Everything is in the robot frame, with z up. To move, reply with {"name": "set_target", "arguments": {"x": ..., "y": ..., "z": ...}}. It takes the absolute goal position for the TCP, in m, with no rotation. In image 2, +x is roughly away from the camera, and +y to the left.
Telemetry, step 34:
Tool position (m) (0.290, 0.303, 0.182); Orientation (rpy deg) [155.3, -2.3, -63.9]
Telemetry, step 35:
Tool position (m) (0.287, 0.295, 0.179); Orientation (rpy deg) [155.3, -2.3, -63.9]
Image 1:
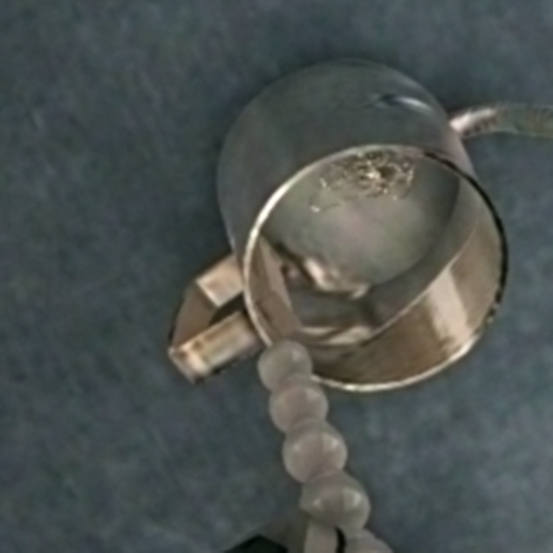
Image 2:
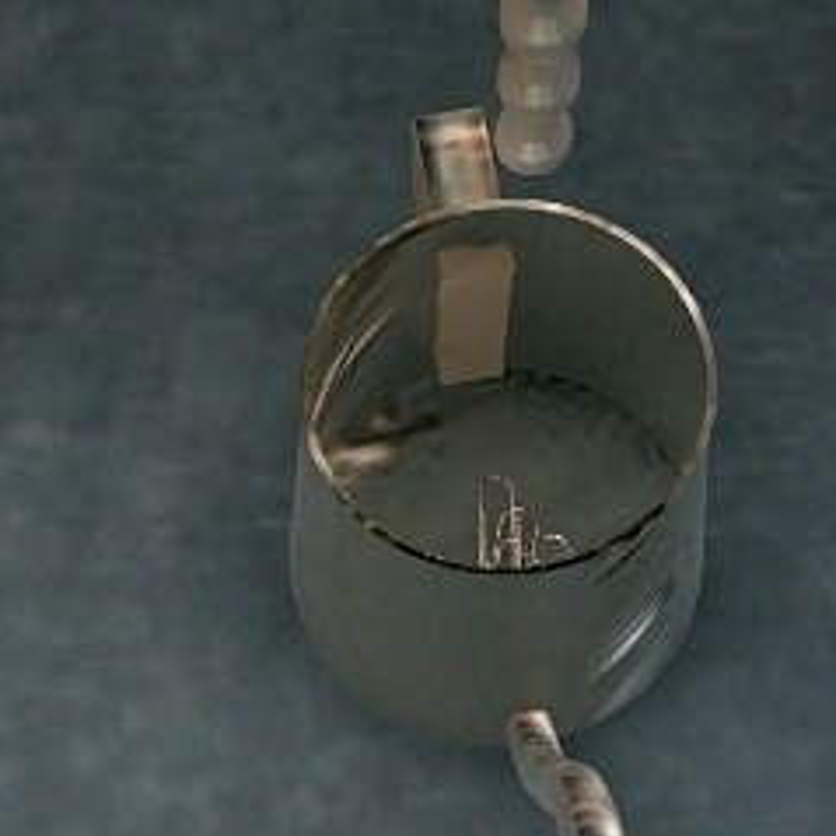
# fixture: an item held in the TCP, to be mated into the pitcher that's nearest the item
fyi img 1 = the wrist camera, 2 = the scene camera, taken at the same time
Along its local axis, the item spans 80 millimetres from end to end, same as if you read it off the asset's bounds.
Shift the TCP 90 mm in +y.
{"name": "set_target", "arguments": {"x": 0.287, "y": 0.385, "z": 0.179}}
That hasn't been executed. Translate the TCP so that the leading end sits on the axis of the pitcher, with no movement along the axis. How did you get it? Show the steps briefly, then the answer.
Now at (0.287, 0.295, 0.179)
Move by (-0.025, 0.004, 0.000)
x: 0.287 - 0.025 = 0.262
y: 0.295 + 0.004 = 0.299
z: 0.179 + 0.000 = 0.179
Final answer: {"name": "set_target", "arguments": {"x": 0.262, "y": 0.299, "z": 0.179}}
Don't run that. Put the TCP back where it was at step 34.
{"name": "set_target", "arguments": {"x": 0.290, "y": 0.303, "z": 0.182}}
